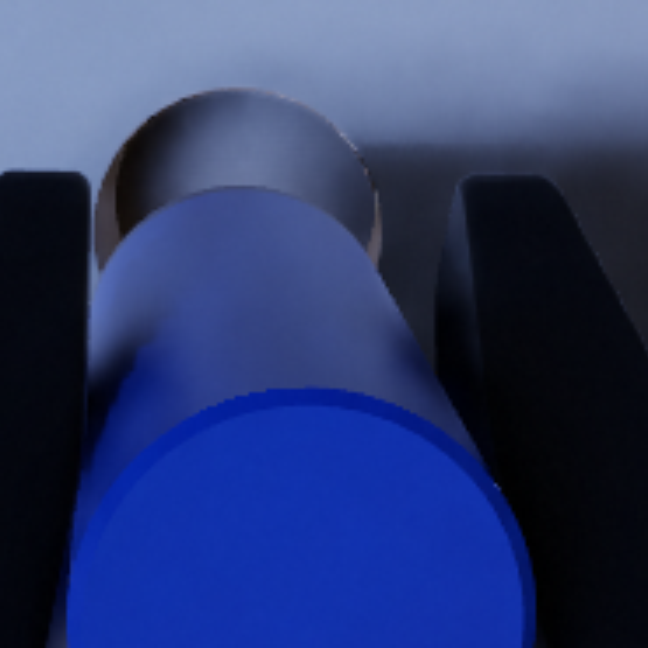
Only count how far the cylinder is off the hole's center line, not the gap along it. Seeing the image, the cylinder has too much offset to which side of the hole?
The right
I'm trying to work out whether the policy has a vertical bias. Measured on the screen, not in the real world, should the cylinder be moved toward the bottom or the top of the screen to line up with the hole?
Top
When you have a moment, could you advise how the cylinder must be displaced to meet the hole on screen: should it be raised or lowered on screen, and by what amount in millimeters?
Raised, 3.3 mm
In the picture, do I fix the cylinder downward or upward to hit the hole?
Fix it upward in the picture.
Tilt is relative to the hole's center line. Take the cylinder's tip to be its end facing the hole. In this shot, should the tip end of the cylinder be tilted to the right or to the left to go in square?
It should be tilted to the right.
